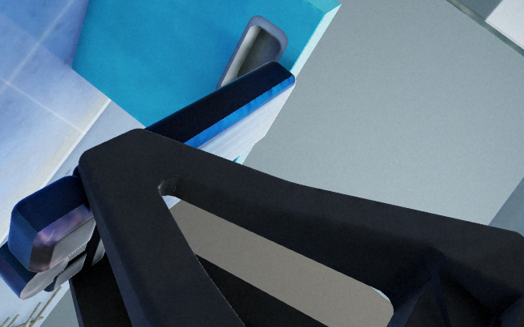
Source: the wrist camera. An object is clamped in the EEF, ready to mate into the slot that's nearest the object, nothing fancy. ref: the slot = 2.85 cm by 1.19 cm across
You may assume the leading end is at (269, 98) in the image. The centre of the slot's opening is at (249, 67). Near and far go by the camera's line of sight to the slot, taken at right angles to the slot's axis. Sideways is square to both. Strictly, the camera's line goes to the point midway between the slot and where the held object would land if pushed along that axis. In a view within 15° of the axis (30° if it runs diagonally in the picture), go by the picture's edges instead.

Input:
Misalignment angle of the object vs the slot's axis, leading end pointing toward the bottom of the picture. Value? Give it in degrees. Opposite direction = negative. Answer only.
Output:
3.9
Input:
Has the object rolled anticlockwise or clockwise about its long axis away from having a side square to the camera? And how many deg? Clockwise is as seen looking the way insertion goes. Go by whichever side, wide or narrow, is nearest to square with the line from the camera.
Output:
Anticlockwise, 21.9°
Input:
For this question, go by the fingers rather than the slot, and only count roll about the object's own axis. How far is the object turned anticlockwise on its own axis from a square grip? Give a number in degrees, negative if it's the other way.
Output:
-2.6
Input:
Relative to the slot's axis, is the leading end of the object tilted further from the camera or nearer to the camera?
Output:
Nearer
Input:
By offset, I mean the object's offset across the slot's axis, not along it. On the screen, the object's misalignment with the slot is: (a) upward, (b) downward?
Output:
(b) downward
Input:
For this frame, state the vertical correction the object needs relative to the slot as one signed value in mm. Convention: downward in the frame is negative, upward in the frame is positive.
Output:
+11.7 mm
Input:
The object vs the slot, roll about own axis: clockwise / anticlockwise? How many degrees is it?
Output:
Anticlockwise, 0.3°
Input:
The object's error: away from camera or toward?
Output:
Toward the camera.
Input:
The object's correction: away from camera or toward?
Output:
Away from the camera.
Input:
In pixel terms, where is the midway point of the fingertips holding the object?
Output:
(96, 189)
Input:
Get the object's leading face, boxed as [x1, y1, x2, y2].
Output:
[242, 56, 301, 136]
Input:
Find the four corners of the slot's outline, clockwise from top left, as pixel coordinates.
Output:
(253, 21), (284, 43), (246, 110), (218, 89)
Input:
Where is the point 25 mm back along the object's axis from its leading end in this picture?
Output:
(222, 129)
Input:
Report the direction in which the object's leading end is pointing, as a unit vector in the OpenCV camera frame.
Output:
[0.52, -0.36, 0.77]
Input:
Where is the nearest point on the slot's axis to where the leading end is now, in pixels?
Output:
(244, 71)
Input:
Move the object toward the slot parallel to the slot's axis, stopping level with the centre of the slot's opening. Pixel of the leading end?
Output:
(275, 94)
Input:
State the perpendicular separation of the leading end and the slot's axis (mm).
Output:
11.9 mm
